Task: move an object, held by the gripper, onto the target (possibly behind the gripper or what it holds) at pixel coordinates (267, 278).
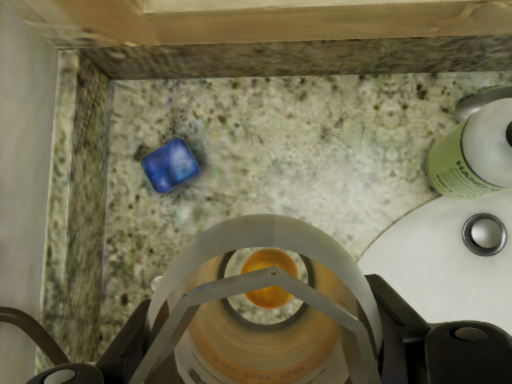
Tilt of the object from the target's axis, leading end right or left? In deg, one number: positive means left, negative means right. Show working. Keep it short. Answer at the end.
Leading end at [266, 281]
50 mm back along its center line: [265, 290]
If it were straight, that would be at [258, 288]
The difference has a component of 6.7 px right
At about 2.4 px/mm, that's 6.7 / 2.4 = 2.8 mm
Its rear end leans asin(2.8 / 50) = 3° that way, so its leading end points left
Answer: 3
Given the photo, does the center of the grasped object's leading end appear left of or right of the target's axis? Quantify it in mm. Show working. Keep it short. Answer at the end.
Leading end at [266, 281], target at [267, 278]
Gap along the axis ≈ 18.7 mm
Pushed straight on, it lands at [268, 279]
Its miss has a component of 0.1 px right
Scale that way ≈ 1.76 px/mm
Offset = 0.1 / 1.76 = 0.1 mm
Answer: right, 0.1 mm
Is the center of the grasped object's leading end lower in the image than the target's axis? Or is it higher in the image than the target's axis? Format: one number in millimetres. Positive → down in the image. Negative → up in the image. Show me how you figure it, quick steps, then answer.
Leading end at [266, 281], target at [267, 278]
Gap along the axis ≈ 18.7 mm
Pushed straight on, it lands at [268, 279]
Its miss has a component of 1.1 px down in the image
Scale that way ≈ 1.79 px/mm
Offset = 1.1 / 1.79 = 0.6 mm
Answer: 0.6
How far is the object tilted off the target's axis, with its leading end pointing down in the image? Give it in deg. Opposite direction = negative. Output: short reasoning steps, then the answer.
Leading end at [266, 281]
50 mm back along its center line: [265, 290]
If it were straight, that would be at [258, 288]
The difference has a component of 1.6 px down in the image
At about 2.45 px/mm, that's 1.6 / 2.45 = 0.7 mm
Its rear end leans asin(0.7 / 50) = 1° that way, so its leading end points up in the image
Answer: -1
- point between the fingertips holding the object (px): [266, 323]
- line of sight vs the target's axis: 5 degrees
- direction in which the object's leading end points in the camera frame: [0.03, 0.12, 0.99]
